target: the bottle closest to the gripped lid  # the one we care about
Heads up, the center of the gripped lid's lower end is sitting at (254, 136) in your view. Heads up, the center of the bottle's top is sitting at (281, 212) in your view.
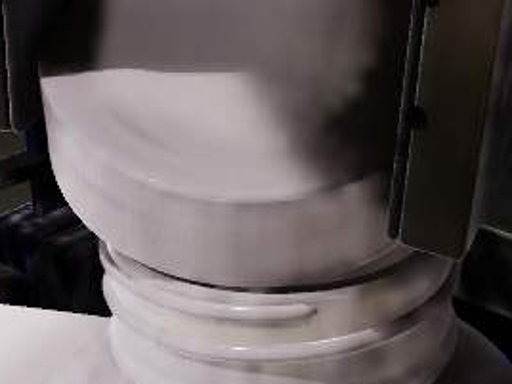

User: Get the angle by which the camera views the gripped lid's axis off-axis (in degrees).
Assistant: 46.6°

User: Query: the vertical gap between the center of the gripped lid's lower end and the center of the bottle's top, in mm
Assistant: 7 mm

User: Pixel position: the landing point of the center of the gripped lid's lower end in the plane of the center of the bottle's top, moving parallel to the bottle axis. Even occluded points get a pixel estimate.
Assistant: (257, 201)

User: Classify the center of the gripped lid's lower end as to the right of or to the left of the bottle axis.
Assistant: Left

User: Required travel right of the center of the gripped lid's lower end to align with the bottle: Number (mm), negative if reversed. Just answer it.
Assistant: 2

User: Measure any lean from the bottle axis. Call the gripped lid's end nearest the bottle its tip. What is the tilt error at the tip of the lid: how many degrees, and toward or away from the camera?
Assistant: 20.4° away from the camera

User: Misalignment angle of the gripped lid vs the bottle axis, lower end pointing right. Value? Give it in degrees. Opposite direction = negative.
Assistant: -0.5

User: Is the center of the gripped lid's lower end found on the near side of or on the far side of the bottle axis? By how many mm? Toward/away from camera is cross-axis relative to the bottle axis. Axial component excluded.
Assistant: Far side, 3 mm

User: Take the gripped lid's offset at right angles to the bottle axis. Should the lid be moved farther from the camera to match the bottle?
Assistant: No

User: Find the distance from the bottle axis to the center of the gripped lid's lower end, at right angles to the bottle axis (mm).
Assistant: 3 mm
